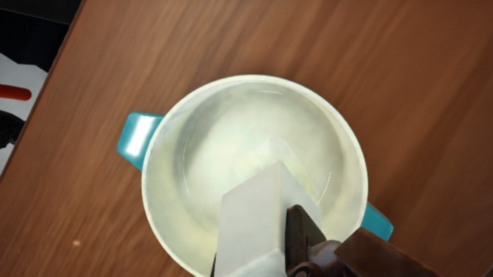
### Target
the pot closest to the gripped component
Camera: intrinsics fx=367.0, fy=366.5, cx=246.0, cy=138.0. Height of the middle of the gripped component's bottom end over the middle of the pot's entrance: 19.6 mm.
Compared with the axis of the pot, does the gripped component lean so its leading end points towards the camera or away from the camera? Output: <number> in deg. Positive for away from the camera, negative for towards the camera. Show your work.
If it were straight, the gripped component would be seen about 20° from end-on
It's seen about 33° from end-on
Its tail end leans 33 - 20 = 13° away from the camera, so its leading end points towards the camera
=> -13
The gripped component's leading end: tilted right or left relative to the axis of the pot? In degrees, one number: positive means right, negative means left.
-2
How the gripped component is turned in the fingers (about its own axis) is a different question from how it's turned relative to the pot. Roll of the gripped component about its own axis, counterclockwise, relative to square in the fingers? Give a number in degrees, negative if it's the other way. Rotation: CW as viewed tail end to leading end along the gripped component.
-1
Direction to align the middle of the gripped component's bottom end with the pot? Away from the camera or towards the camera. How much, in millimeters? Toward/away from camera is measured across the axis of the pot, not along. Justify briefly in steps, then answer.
Leading end at [271, 203], pot at [251, 190]
Gap along the axis ≈ 19.6 mm
Pushed straight in, it lands at [272, 190]
Its miss has a component of 2.9 px towards the camera
Scale that way ≈ 1.76 px/mm
Offset = 2.9 / 1.76 = 1.6 mm
=> 1.6 mm away
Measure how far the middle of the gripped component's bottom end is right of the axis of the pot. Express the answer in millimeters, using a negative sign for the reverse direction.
+11.2
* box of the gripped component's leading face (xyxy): [220, 157, 322, 243]
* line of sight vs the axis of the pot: 18°
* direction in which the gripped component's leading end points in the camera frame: [0.07, -0.39, 0.92]
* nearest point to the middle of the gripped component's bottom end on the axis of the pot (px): [248, 202]
